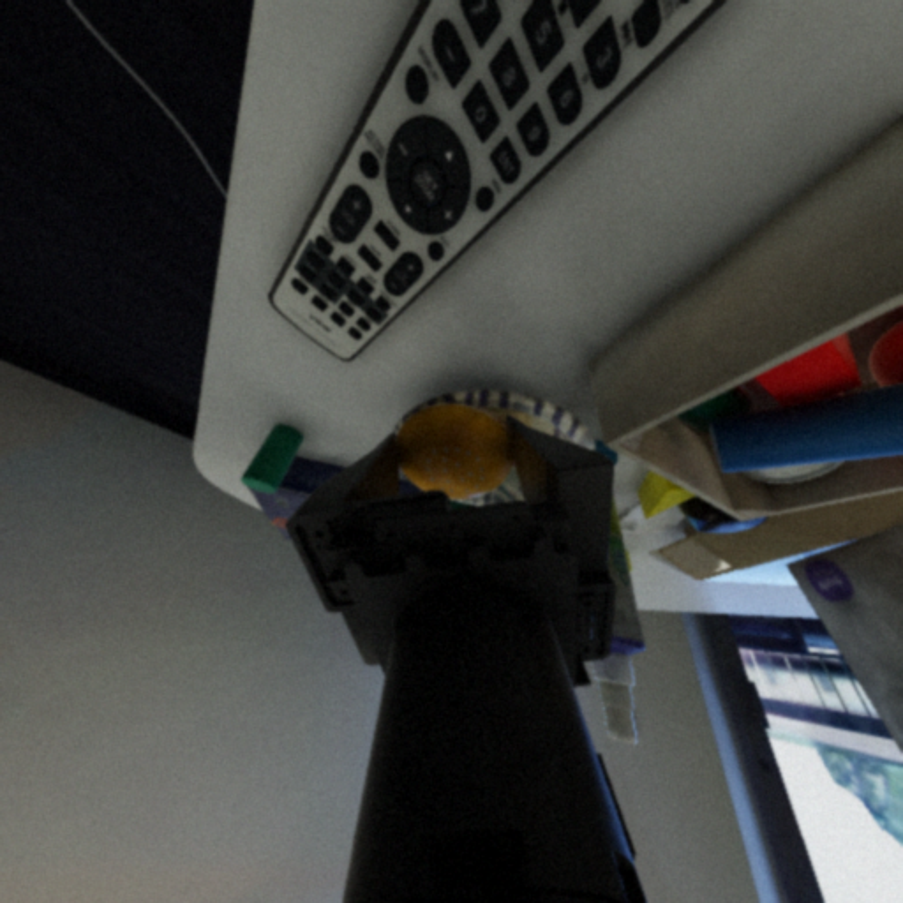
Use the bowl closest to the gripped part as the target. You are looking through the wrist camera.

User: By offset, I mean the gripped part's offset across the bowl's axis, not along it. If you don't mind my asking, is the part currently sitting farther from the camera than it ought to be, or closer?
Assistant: closer

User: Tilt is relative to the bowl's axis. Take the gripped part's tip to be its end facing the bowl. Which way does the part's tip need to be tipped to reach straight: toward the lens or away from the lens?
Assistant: Toward the lens, by 15°.

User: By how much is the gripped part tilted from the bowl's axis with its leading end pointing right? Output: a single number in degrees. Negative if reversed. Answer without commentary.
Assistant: -2

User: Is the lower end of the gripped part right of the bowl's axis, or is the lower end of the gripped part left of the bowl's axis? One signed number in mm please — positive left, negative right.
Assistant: 23.8

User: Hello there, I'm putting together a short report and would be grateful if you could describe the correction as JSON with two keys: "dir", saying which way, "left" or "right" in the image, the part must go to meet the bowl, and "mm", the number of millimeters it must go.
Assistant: {"dir": "right", "mm": 23.8}

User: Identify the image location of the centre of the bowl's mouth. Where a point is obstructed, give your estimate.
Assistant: [486, 467]

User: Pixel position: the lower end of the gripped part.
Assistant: [454, 450]

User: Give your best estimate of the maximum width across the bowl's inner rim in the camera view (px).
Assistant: 181 px

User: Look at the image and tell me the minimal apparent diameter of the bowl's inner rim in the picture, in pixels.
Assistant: 96 px

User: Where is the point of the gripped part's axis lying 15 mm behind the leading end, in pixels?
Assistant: [451, 466]

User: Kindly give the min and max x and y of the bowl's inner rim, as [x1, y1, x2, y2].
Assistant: [400, 407, 581, 504]

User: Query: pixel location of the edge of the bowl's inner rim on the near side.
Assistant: [498, 407]

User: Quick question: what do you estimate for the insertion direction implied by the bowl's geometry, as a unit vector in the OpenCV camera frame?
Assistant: [0.14, -0.82, 0.56]

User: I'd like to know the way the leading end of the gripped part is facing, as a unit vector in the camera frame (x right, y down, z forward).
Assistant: [0.10, -0.64, 0.76]

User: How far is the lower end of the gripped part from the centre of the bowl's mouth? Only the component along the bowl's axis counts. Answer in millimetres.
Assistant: 12.2 mm

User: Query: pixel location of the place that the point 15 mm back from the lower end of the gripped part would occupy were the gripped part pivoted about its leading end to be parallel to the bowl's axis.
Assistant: [450, 470]

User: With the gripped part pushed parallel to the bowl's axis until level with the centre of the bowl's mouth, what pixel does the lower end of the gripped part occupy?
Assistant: [456, 435]
